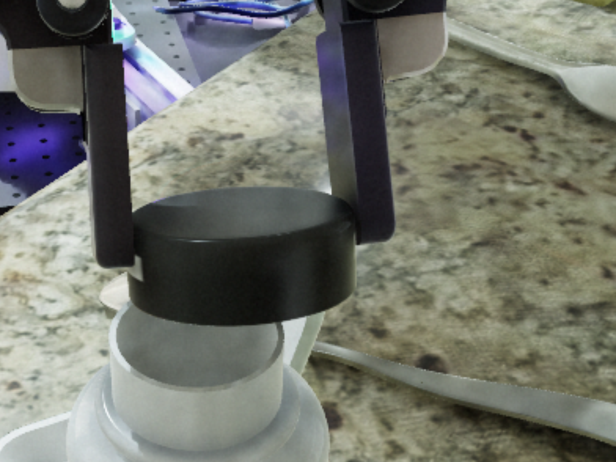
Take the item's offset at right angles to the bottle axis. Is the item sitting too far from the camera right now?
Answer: Yes
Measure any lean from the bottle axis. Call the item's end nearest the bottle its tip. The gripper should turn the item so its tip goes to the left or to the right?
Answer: So the tip goes to the left.
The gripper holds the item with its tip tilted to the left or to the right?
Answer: The tip is tilted to the right.
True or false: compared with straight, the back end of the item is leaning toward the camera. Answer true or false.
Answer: false
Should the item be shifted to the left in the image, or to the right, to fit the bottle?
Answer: It should be shifted to the left.
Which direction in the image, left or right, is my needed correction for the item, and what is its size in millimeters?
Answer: Left, 8.1 mm
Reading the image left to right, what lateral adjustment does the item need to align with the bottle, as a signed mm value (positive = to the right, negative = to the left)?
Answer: -8.1 mm
